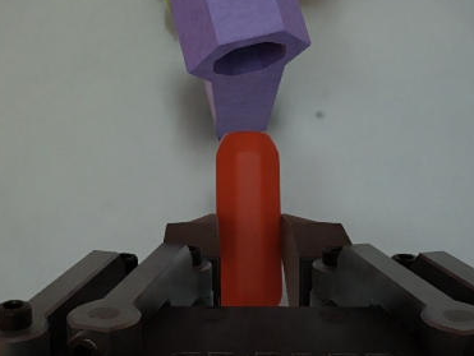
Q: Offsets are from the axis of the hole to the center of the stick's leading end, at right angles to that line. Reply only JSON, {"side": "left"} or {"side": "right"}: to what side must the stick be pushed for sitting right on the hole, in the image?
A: {"side": "right"}
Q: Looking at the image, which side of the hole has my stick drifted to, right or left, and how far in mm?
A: Left, 6.2 mm
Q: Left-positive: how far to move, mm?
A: -6.2 mm
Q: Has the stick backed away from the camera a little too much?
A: Yes
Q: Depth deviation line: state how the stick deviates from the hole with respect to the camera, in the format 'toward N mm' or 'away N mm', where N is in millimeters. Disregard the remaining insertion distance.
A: away 12.7 mm
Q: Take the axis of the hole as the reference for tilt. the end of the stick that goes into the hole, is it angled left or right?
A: right
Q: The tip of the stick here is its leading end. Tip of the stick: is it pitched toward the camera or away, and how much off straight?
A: Toward, 6.7°
